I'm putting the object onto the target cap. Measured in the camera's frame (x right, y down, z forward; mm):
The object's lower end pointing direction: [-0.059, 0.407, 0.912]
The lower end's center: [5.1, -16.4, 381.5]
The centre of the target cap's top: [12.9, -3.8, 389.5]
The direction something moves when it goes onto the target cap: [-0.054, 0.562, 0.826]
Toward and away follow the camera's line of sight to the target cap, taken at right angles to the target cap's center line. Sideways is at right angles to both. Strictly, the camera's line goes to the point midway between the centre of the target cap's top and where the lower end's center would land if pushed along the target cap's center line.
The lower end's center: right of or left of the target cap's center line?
Left

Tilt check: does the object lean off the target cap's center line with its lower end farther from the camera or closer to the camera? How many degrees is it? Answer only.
Farther, 10°

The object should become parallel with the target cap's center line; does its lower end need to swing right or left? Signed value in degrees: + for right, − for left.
2

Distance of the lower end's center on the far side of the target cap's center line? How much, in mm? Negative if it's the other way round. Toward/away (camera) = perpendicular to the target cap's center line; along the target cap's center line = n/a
4.9
